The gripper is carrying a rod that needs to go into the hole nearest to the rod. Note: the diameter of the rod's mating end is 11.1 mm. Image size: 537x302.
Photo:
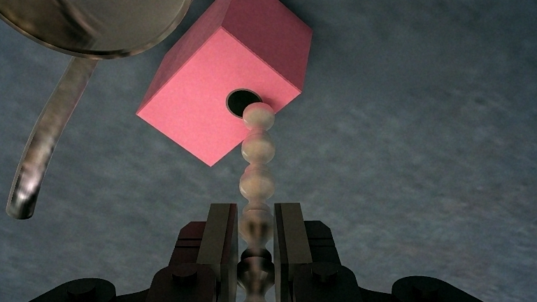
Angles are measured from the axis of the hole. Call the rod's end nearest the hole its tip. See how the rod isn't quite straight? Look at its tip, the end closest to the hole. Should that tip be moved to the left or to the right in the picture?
Right
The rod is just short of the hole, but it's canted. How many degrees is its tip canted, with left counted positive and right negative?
+8°
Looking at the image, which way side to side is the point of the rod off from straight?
Left
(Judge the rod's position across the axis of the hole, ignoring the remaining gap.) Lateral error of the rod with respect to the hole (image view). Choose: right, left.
Right
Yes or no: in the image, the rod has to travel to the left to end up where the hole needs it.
Yes
